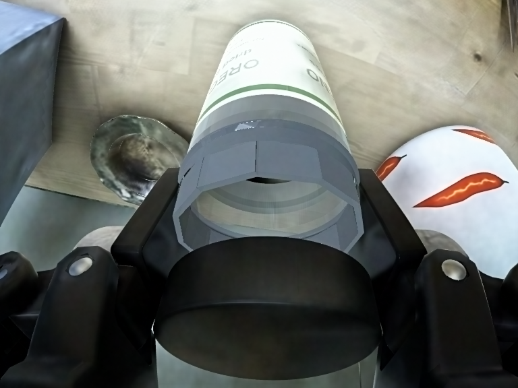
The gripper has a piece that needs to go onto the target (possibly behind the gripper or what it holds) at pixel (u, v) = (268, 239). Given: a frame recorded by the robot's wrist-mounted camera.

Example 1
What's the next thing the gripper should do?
Swing the piece's tail end 12.7° farther from the camera, pivoting on its leading end. Shift the piece 11 mm closer to the camera. Then slide it straight on.
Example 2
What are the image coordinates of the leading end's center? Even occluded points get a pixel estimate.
(269, 304)
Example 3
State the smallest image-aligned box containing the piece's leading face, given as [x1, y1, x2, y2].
[167, 235, 371, 340]
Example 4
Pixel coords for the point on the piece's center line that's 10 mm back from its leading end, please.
(268, 341)
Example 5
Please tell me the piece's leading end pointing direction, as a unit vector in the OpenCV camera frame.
[0.04, -0.61, 0.79]
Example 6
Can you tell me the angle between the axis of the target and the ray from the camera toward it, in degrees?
59.8°
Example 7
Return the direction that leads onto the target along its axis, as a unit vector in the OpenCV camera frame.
[0.02, -0.77, 0.64]
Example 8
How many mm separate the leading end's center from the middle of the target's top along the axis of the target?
12 mm
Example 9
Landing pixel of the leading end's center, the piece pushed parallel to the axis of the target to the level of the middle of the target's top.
(269, 260)
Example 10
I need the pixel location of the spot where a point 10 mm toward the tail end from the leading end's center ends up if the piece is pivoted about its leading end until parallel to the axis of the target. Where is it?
(269, 344)
